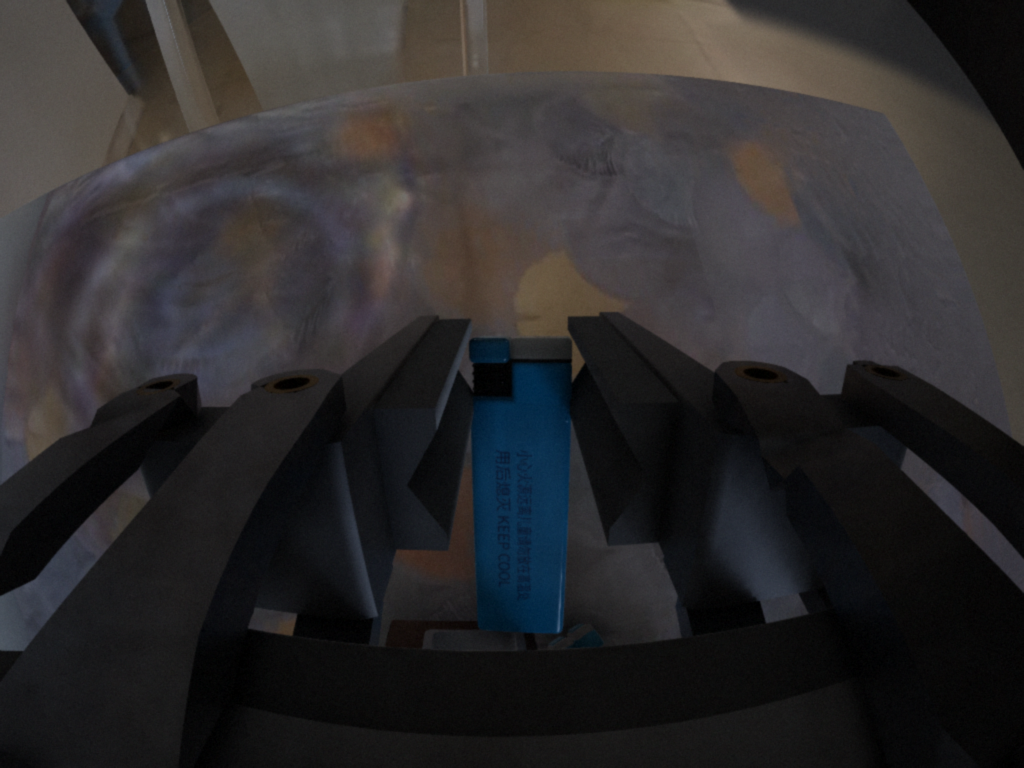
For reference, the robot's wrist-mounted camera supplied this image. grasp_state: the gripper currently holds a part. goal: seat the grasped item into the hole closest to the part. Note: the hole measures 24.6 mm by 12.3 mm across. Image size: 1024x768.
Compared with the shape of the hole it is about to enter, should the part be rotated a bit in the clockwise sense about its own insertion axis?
No
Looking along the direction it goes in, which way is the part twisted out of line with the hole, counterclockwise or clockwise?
It's twisted 9.1° clockwise out of line.
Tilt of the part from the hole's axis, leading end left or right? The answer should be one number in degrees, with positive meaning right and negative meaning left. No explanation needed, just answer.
+0.7
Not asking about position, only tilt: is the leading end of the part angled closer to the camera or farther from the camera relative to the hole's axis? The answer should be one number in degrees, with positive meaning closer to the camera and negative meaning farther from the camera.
-2.6
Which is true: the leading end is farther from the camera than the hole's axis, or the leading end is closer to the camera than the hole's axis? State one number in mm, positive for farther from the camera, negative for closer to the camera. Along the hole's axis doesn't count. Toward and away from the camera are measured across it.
-1.1
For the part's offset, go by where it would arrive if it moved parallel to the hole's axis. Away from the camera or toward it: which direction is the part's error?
Toward the camera.
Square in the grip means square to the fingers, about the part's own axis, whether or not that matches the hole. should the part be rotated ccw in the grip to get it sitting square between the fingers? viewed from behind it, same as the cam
yes
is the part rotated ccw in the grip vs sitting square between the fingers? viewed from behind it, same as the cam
no
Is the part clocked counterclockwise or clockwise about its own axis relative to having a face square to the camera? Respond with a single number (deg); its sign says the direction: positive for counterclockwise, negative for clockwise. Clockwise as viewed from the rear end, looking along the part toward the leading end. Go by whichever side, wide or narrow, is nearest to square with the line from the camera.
-4.0
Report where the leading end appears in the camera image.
(521, 623)
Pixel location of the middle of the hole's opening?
(474, 643)
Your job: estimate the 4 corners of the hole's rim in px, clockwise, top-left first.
(433, 631), (514, 631), (518, 655), (430, 656)
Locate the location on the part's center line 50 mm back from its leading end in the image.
(521, 456)
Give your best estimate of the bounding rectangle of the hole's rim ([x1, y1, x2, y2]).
[430, 631, 518, 656]
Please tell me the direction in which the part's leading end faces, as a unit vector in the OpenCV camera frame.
[0.00, 0.99, 0.15]
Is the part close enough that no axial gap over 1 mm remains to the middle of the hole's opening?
No
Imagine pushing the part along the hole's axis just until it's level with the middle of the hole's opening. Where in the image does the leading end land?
(520, 645)
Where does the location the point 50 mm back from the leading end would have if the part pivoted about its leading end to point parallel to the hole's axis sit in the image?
(523, 453)
